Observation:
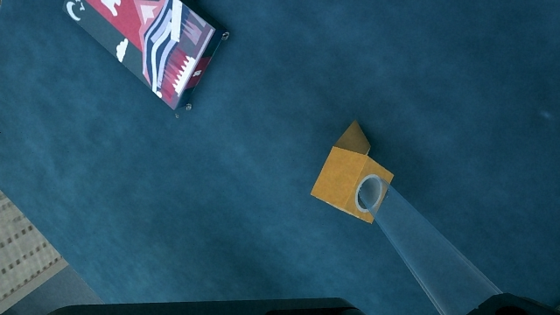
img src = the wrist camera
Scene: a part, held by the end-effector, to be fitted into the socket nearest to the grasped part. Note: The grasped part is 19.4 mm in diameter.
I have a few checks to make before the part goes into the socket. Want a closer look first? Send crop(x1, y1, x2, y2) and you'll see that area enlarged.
crop(310, 80, 510, 280)
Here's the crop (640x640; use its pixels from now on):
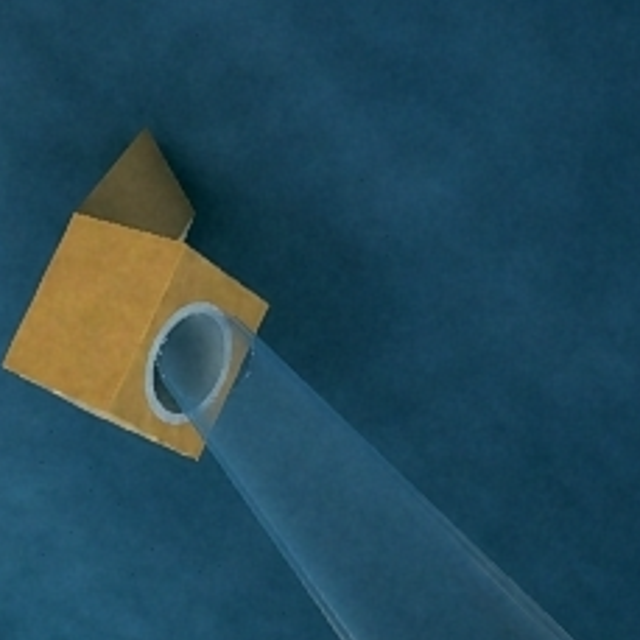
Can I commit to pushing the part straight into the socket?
Not yet. Tilt the part's rear end 11° toward the top of the picture and 33° to the far side, pivoting on its leading end. Move the part 2.4 mm toward the bottom of the picture and 3.5 mm to the far side. Then slide it straight in.
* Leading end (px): (205,356)
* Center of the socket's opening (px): (189,363)
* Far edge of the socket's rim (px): (220,374)
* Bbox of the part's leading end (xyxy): [156, 308, 255, 403]
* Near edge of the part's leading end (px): (163,334)
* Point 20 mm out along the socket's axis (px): (270,393)
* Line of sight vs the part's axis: 23°
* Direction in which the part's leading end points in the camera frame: [-0.02, -0.22, 0.98]
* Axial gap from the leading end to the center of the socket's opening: 5.8 mm
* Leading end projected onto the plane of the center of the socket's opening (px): (183,348)
